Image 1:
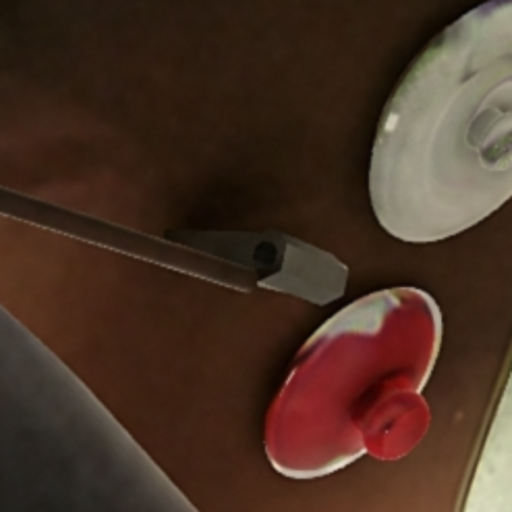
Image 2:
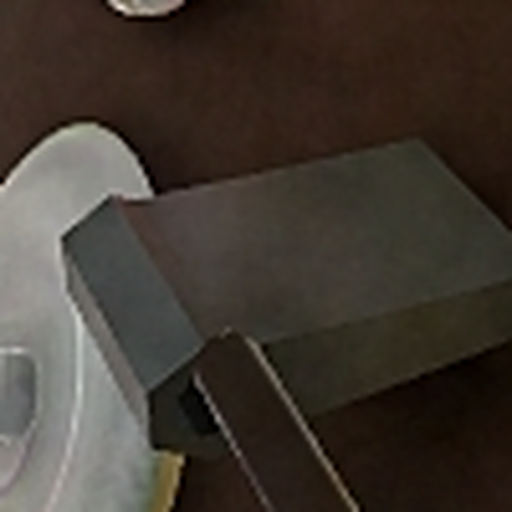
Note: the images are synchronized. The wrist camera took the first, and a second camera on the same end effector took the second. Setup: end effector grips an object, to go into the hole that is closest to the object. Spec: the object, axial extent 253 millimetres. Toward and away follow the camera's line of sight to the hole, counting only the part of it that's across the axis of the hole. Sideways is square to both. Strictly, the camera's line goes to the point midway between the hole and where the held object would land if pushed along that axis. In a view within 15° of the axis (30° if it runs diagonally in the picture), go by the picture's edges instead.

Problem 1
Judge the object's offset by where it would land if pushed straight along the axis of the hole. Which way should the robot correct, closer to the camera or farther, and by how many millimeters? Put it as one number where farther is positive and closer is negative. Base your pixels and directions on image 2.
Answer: +6.9 mm
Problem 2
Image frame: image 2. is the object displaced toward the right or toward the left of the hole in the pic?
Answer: toward the right
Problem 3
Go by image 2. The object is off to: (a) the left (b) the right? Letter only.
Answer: b
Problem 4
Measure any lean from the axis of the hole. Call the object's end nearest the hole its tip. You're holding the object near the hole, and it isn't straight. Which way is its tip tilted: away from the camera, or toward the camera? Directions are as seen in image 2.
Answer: away
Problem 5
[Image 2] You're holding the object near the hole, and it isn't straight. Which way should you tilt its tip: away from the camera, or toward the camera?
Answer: toward
